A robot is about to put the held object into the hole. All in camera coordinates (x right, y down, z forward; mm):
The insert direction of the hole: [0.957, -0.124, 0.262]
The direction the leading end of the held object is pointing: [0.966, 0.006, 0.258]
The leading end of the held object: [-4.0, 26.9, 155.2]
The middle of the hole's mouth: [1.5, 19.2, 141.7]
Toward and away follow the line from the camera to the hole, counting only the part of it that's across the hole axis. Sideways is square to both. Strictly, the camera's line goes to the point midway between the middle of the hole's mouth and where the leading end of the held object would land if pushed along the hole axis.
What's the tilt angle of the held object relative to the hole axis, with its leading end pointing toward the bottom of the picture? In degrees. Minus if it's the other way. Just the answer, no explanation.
+7
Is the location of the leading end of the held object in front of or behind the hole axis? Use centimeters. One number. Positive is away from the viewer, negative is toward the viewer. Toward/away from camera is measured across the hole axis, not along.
+1.56
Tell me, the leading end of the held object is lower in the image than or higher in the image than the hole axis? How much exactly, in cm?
lower, 0.45 cm
